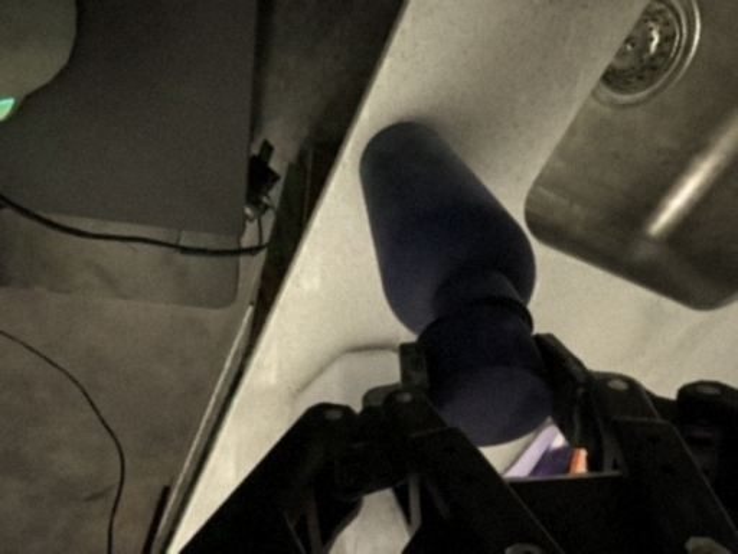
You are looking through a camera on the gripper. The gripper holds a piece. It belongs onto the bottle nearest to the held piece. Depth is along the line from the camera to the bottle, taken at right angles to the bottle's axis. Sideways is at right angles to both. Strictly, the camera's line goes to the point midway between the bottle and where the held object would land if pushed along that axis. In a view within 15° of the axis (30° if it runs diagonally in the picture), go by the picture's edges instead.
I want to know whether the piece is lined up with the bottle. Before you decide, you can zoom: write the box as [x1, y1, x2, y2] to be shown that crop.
[330, 210, 590, 470]
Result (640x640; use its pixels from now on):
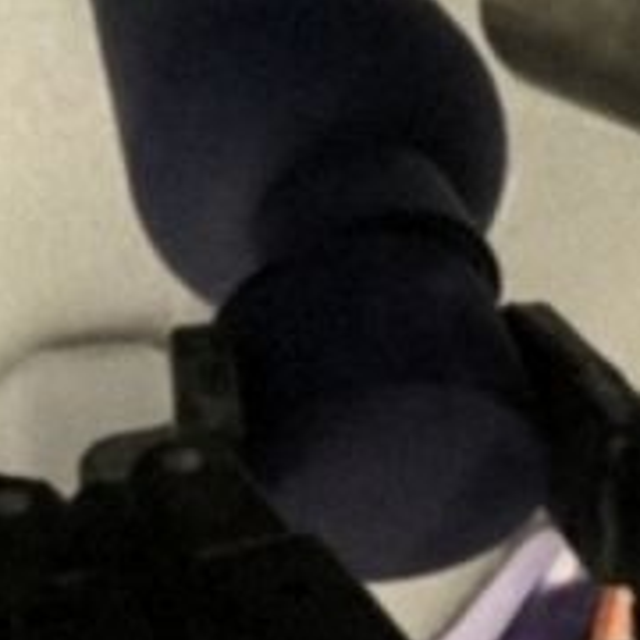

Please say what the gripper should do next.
Swing the piece's tail end 7° right and 5° toward the camera, pivoting on its leading end. Move the piece 7.1 mm right and 7.4 mm away from the camera. Then slide it straight on.

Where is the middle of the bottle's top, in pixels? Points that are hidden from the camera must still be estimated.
[387, 306]

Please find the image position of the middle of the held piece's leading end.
[350, 338]

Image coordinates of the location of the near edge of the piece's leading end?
[301, 242]

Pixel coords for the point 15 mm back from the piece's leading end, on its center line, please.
[370, 418]

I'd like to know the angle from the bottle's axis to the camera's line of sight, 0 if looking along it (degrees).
41

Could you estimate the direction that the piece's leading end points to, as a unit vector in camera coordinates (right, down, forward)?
[-0.01, -0.61, 0.79]

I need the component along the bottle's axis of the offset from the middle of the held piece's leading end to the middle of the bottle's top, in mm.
11.7

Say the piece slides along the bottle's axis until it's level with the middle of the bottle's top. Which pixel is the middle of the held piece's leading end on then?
[330, 291]

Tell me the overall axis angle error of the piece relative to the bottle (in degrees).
9
